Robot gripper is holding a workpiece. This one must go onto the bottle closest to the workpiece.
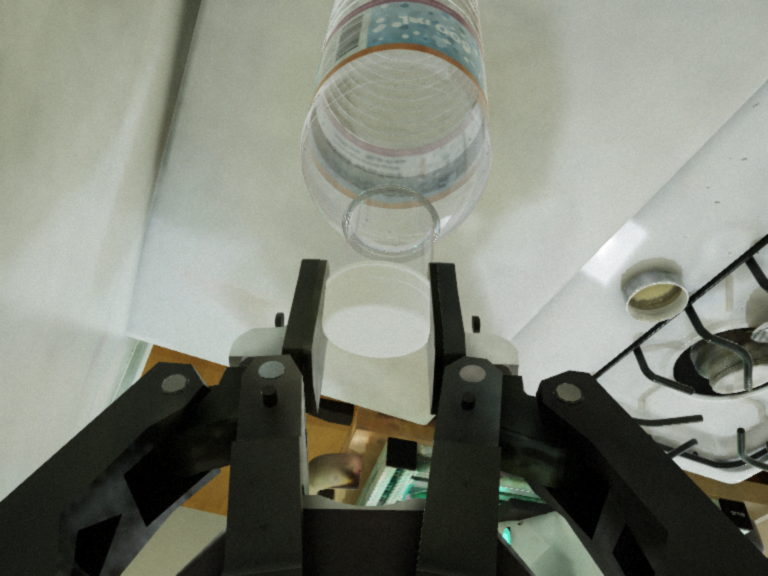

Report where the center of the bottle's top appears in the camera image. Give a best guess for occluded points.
(390, 230)
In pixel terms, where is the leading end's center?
(379, 292)
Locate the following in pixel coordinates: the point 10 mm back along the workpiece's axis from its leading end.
(376, 325)
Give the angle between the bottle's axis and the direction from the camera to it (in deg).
41°
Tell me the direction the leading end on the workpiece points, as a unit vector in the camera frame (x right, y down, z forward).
[0.06, -0.83, 0.56]
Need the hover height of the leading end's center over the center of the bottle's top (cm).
2.53 cm
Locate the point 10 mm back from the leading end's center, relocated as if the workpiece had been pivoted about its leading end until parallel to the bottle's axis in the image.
(377, 321)
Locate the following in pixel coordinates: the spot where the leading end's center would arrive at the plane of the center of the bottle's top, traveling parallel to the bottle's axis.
(384, 229)
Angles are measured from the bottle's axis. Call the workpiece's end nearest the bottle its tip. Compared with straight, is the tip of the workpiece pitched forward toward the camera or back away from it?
The tip is pitched forward toward the camera.
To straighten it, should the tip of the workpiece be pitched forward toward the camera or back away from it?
The tip should be pitched back away from the camera.
